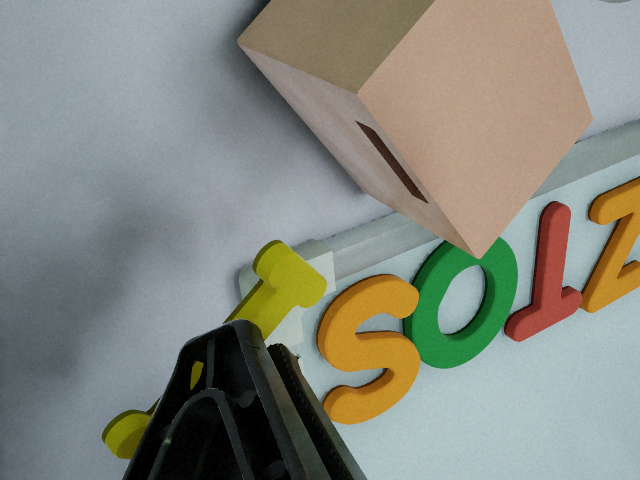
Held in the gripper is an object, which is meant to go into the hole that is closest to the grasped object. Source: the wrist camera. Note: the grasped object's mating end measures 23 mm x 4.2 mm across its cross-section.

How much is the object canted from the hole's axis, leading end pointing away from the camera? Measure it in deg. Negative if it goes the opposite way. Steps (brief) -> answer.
If it were straight, the object would be seen about 88° from end-on
It's seen about 88° from end-on
Its back end leans 88 - 88 = 0°
Answer: 0
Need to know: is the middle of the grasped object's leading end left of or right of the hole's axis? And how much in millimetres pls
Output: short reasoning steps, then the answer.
Leading end at [307, 261], hole at [394, 164]
Gap along the axis ≈ 23.7 mm
Pushed straight in, it lands at [390, 161]
Its miss has a component of 5.1 px left
Scale that way ≈ 5.49 px/mm
Offset = 5.1 / 5.49 = 0.9 mm
Answer: left, 0.9 mm
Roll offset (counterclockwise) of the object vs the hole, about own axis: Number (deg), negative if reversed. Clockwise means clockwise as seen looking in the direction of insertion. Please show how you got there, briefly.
Across its leading end, its midline runs from [299, 254] to [315, 267]
Matched to the hole, that would run from [300, 256] to [313, 266]
So it's rolled about 18° clockwise
Answer: -18
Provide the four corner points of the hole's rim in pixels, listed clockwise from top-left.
[354, 119], [373, 128], [430, 205], [412, 195]
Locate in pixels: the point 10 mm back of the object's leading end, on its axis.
[270, 304]
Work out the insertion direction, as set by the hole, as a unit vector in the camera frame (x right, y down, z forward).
[0.64, -0.76, 0.07]
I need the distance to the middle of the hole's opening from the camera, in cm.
12.5 cm
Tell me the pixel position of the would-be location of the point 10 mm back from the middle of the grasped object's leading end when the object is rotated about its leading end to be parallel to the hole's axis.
[271, 304]
